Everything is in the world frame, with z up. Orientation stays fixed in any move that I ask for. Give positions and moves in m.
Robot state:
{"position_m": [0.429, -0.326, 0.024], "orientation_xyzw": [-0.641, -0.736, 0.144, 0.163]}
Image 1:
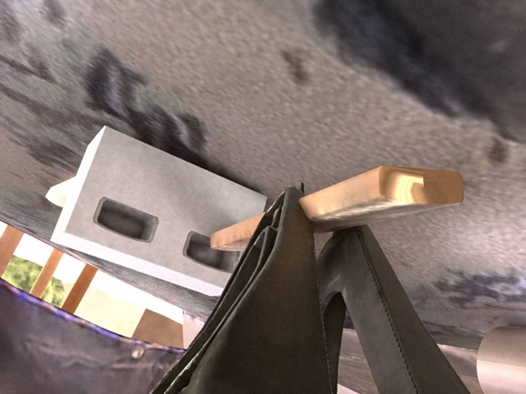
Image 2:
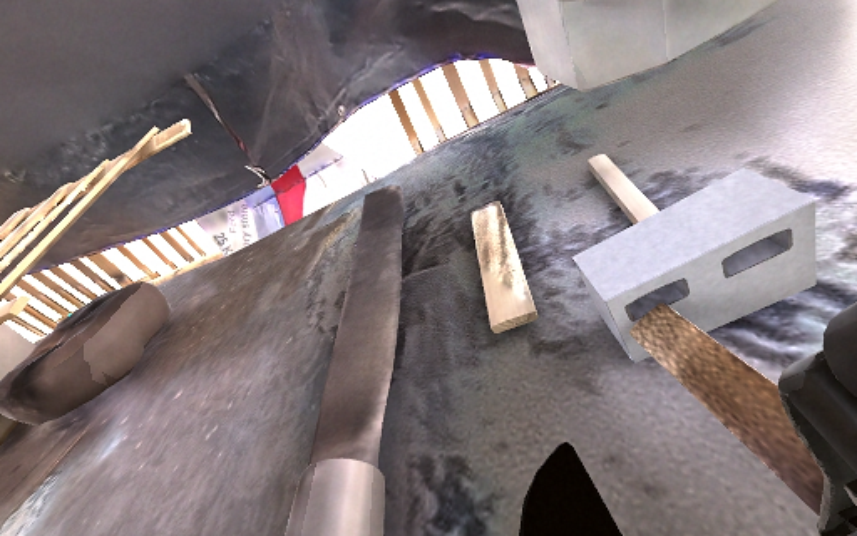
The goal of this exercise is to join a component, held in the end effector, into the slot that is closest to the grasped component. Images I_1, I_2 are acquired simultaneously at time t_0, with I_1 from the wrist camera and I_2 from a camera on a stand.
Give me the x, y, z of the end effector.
[0.429, -0.326, 0.024]
